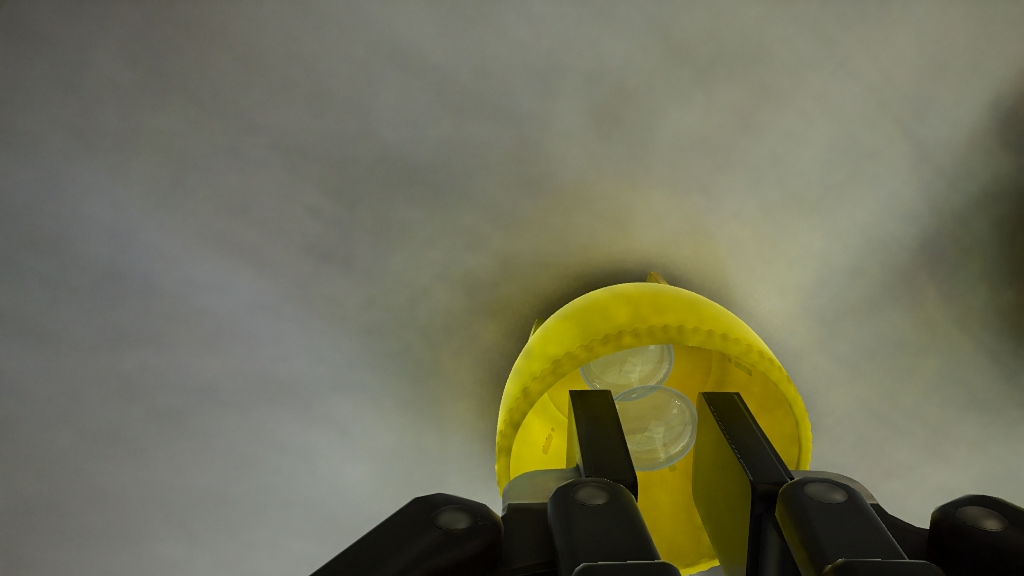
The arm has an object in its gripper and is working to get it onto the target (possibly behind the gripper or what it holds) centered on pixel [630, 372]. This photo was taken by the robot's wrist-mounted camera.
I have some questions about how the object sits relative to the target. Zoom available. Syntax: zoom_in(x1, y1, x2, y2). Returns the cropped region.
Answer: zoom_in(550, 280, 750, 480)
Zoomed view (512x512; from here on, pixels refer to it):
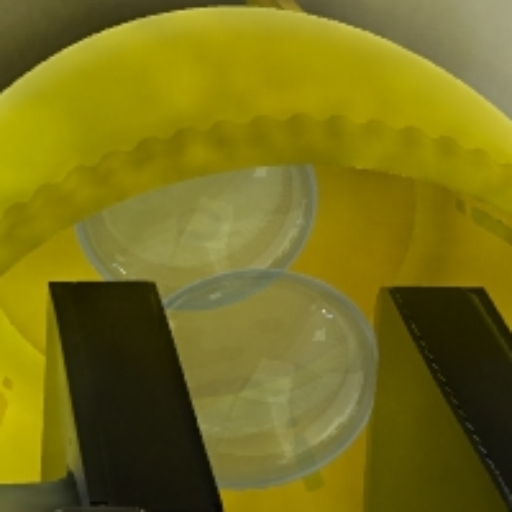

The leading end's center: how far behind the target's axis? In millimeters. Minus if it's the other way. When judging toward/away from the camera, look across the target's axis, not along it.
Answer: -2.5

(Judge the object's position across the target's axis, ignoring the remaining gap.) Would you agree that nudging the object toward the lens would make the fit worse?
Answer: Yes

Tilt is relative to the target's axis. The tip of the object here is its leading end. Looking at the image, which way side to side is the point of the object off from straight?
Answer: Right

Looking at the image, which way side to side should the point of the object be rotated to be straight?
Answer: Left

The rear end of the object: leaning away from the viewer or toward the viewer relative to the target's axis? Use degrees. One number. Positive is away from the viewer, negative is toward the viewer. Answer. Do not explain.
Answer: 8.7

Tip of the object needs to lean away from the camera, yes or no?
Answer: Yes
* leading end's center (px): (243, 354)
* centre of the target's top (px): (204, 237)
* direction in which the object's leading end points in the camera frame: [-0.02, -0.62, 0.79]
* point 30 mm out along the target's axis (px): (272, 482)
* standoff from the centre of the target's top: 18.7 mm
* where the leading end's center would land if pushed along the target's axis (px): (203, 211)
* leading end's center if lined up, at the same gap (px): (244, 382)
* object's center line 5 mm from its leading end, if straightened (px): (255, 397)
